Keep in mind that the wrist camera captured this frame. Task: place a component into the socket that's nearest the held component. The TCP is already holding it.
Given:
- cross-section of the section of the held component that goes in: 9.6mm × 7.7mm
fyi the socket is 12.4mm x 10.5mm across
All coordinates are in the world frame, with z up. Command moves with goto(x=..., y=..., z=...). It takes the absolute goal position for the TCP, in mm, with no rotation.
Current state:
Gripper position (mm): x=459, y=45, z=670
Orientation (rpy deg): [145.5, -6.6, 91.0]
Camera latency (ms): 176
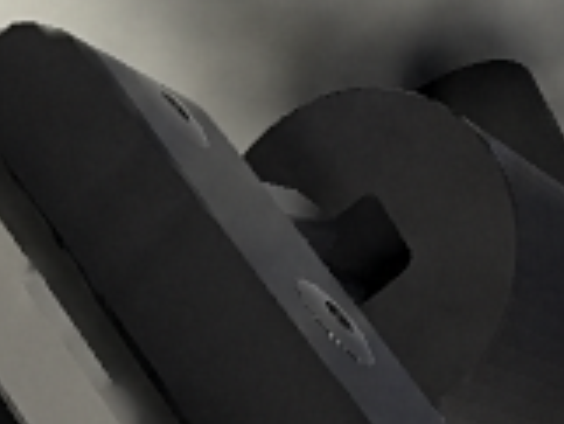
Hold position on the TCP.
goto(x=459, y=45, z=670)
